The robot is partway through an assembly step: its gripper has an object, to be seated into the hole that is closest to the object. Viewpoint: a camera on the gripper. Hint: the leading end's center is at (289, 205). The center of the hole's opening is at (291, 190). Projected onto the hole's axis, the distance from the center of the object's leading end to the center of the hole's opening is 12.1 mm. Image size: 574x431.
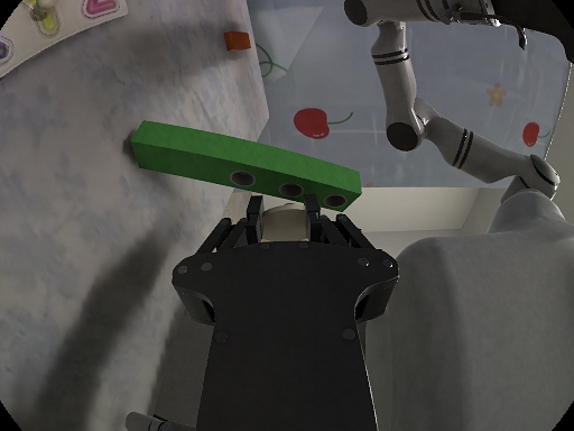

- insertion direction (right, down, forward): [0.07, -0.88, 0.48]
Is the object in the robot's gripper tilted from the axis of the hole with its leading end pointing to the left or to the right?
left
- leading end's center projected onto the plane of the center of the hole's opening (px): (290, 190)
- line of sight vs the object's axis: 59°
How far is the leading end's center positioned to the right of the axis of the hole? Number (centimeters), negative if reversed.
-0.02
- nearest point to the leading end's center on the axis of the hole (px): (290, 205)
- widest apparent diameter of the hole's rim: 22 px
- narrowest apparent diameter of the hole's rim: 12 px
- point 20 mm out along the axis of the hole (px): (289, 215)
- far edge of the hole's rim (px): (290, 196)
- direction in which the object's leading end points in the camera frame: [-0.03, -0.88, 0.47]
